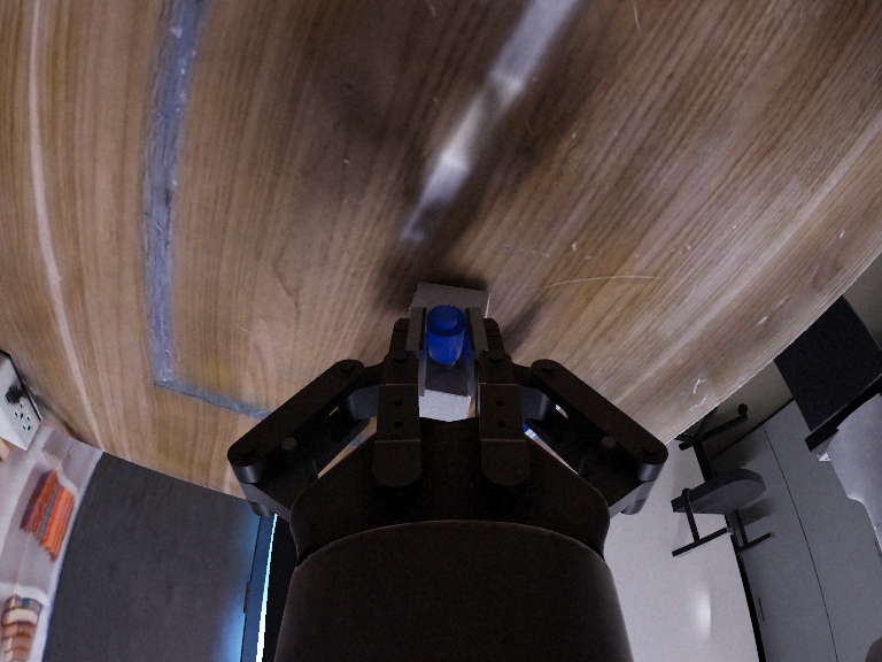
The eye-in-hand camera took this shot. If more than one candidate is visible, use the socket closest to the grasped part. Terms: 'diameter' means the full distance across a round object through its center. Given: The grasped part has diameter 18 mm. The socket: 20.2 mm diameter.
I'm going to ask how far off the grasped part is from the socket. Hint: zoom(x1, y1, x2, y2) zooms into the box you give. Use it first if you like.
zoom(390, 290, 510, 410)
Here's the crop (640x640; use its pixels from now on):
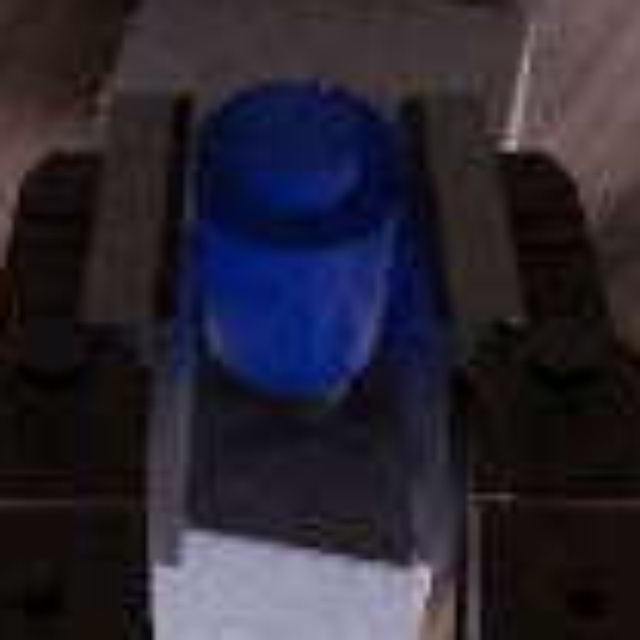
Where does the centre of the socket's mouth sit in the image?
(235, 363)
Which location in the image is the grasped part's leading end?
(293, 324)
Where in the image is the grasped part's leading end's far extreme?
(294, 254)
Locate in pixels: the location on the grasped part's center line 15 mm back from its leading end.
(296, 225)
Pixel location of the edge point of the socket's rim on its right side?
(348, 366)
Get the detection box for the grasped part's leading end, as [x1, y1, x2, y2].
[206, 254, 380, 397]
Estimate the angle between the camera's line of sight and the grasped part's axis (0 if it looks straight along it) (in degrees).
34
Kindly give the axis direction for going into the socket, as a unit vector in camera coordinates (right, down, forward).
[-0.02, 0.70, 0.71]
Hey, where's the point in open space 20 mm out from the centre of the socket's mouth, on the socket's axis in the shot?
(237, 206)
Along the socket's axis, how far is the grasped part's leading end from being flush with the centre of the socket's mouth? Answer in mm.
3.2 mm
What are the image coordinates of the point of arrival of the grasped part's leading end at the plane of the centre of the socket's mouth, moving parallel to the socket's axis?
(292, 348)
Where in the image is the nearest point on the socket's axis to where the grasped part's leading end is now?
(236, 339)
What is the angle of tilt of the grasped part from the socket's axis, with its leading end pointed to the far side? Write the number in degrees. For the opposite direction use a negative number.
+9
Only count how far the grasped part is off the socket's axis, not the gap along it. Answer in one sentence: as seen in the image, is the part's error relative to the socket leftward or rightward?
Its error is rightward.
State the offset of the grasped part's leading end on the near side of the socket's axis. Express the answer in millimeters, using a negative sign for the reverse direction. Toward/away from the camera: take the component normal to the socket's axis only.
-2.0
